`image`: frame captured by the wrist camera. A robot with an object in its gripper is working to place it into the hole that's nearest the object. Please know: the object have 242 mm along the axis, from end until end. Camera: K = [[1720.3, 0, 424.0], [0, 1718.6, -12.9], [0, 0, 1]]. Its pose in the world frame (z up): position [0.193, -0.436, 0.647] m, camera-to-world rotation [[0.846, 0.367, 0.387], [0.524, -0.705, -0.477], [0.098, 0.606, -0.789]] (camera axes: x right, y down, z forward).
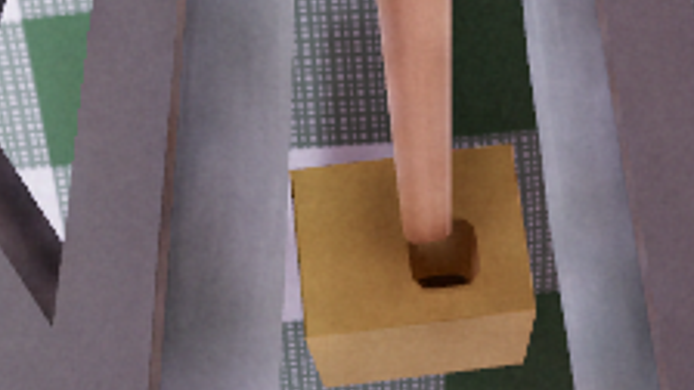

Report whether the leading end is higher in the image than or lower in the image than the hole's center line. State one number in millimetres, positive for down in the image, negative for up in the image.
-3.5
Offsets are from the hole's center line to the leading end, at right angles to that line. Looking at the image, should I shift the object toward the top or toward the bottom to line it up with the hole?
Shift it toward the bottom of the image.
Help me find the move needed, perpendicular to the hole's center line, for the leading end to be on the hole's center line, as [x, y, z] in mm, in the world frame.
[2.5, -0.5, 3.2]
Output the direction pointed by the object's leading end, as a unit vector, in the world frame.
[0.51, -0.70, -0.50]
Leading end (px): (425, 220)
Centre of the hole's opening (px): (443, 253)
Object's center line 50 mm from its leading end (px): (418, 94)
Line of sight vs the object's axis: 14°
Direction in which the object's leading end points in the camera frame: [0.02, 0.37, 0.93]
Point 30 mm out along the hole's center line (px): (443, 190)
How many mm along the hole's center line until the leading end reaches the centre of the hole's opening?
Can't tell exactly when looking along the axis: about 0 to 21 mm. A look from the side would settle it.
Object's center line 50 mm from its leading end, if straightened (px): (421, 94)
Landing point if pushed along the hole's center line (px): (426, 226)
